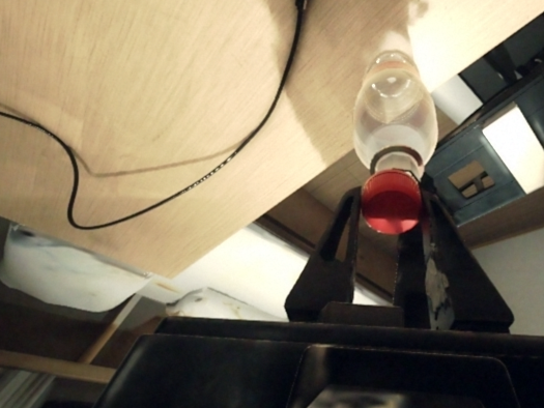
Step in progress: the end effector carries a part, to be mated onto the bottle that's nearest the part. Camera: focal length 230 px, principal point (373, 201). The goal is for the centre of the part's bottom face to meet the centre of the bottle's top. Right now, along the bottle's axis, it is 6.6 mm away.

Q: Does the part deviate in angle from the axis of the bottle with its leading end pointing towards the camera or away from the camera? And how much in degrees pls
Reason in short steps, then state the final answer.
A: Leading end at (390, 194)
10 mm back along its center line: (391, 205)
If it were straight, that would be at (391, 207)
The difference has a component of 2.4 px towards the camera
At about 1.39 px/mm, that's 2.4 / 1.39 = 1.7 mm
Its tail end leans asin(1.7 / 10) = 10° that way, so its leading end points away from the camera
Answer: away, 10 deg

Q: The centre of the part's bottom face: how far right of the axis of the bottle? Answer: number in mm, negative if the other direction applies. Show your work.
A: Leading end at (390, 194), bottle at (397, 186)
Gap along the axis ≈ 6.6 mm
Pushed straight on, it lands at (390, 186)
Its miss has a component of 6.7 px left
Scale that way ≈ 1.78 px/mm
Offset = 6.7 / 1.78 = 3.8 mm
Answer: -3.8

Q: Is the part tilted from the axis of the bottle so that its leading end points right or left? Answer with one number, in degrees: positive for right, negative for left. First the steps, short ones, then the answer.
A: Leading end at (390, 194)
10 mm back along its center line: (391, 205)
If it were straight, that would be at (391, 207)
The difference has a component of 0.1 px right
At about 1.96 px/mm, that's 0.1 / 1.96 = 0.1 mm
Its tail end leans asin(0.1 / 10) = 1° that way, so its leading end points left
Answer: -1
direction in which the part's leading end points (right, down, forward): [0.05, -0.56, 0.83]
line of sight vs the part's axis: 32 deg
